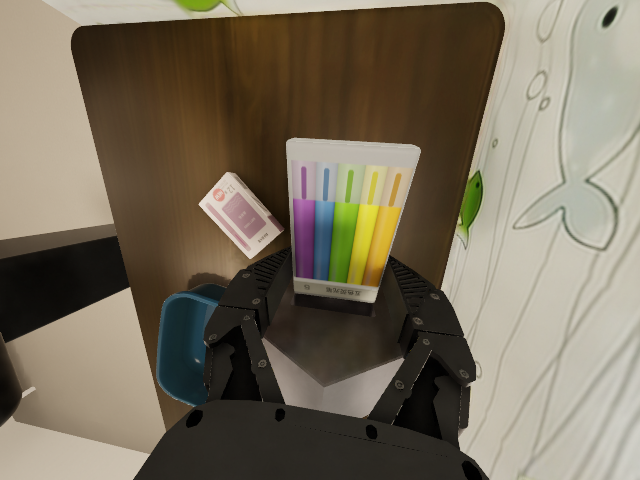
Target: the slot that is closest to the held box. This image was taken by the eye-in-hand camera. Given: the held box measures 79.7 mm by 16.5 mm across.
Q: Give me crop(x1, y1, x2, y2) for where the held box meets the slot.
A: crop(180, 140, 450, 410)
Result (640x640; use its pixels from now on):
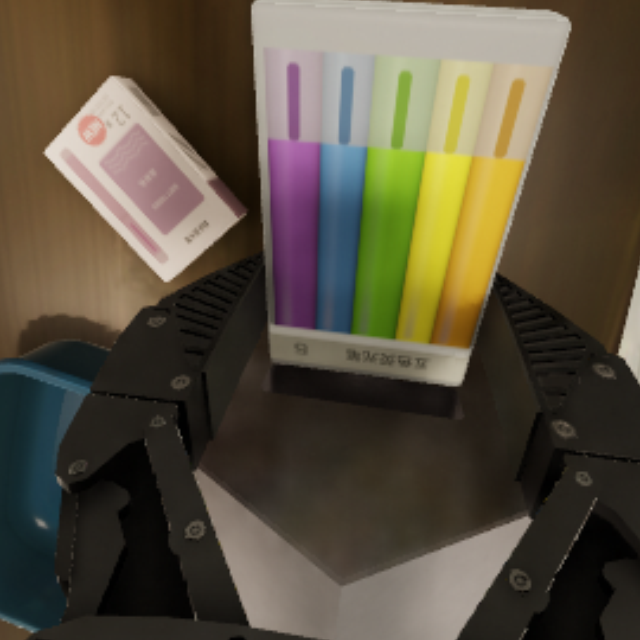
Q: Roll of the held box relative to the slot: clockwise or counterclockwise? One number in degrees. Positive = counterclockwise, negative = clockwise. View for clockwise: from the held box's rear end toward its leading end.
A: 1
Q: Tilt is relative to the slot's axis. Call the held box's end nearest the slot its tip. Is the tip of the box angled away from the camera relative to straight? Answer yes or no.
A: yes
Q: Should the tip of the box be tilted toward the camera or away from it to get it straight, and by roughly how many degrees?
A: Toward the camera, 18°
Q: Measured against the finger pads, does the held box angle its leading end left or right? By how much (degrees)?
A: Left, 1 deg
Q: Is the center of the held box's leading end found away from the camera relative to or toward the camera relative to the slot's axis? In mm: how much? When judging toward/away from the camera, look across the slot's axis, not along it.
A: Toward, 0.7 mm
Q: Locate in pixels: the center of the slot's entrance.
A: (361,389)
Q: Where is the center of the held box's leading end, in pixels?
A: (364,362)
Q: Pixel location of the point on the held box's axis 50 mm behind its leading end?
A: (375,268)
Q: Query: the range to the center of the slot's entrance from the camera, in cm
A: 20.5 cm
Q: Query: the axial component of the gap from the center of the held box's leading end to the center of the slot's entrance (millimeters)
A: 14.0 mm
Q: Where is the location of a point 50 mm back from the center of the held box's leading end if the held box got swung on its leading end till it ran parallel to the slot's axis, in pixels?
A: (377,250)
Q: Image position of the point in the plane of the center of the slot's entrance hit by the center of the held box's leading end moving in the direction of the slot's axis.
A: (361,390)
